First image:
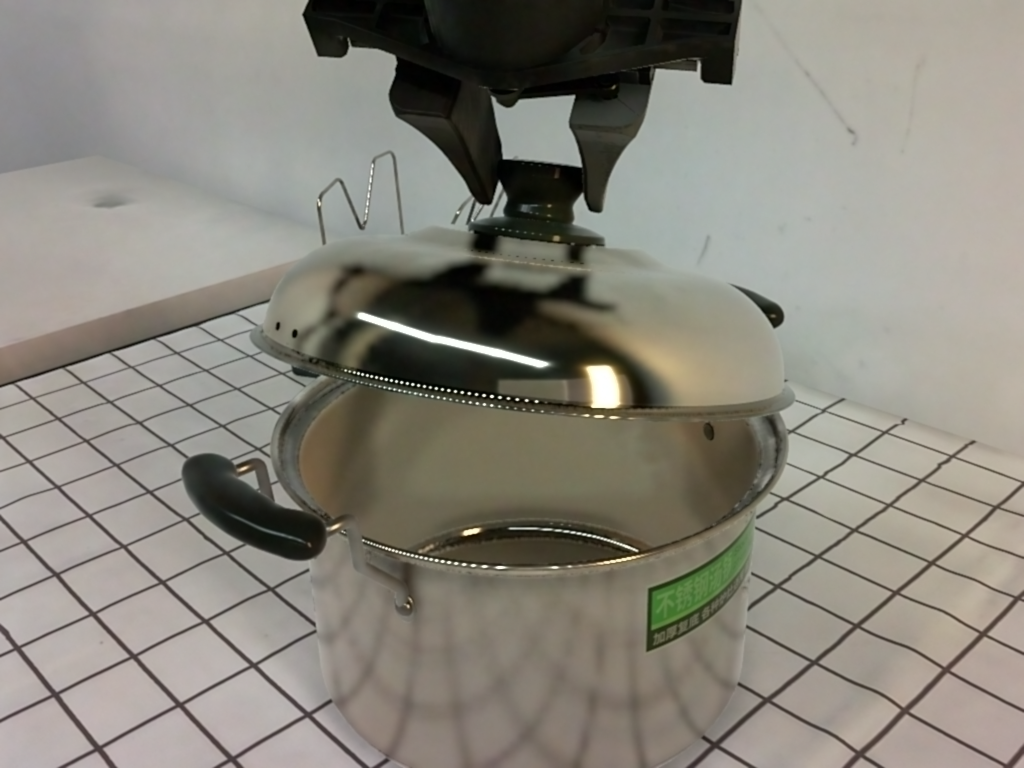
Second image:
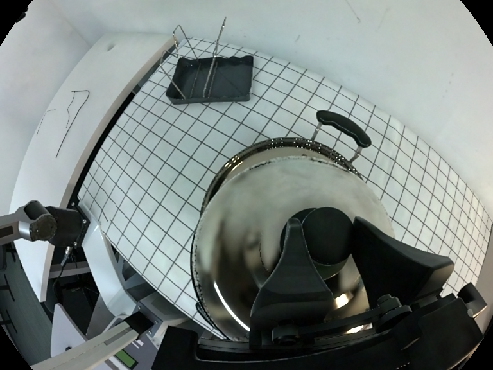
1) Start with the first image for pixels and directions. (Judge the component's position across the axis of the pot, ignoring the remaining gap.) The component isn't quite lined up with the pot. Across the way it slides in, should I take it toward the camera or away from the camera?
away
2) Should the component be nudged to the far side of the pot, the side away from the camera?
Yes
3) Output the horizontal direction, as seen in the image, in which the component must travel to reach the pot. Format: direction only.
right
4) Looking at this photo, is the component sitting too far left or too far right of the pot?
It's sitting too far left.
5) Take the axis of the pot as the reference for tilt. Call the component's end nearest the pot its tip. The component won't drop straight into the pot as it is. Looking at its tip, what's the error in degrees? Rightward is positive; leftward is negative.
-7.2°
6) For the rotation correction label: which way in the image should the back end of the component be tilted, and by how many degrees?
Left, 7.2°
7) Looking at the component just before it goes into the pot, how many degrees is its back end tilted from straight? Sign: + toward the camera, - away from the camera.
-15.1°
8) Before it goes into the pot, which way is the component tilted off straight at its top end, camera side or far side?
Far side
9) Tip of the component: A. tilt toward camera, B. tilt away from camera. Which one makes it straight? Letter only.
B
